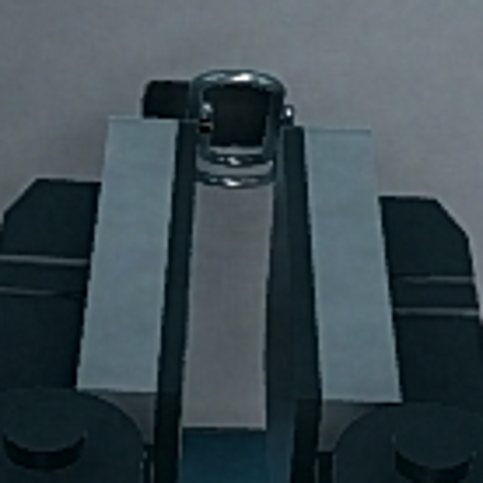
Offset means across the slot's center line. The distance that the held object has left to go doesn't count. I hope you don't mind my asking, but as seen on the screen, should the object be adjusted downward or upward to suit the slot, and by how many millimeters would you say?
Upward, 5 mm

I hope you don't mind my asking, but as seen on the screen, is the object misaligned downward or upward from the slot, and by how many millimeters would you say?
Downward, 5 mm

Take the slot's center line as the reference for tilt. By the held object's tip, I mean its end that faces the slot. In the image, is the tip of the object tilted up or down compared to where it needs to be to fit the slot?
down

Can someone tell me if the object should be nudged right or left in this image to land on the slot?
It should be nudged left.

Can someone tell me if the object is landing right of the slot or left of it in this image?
It's landing right of it.
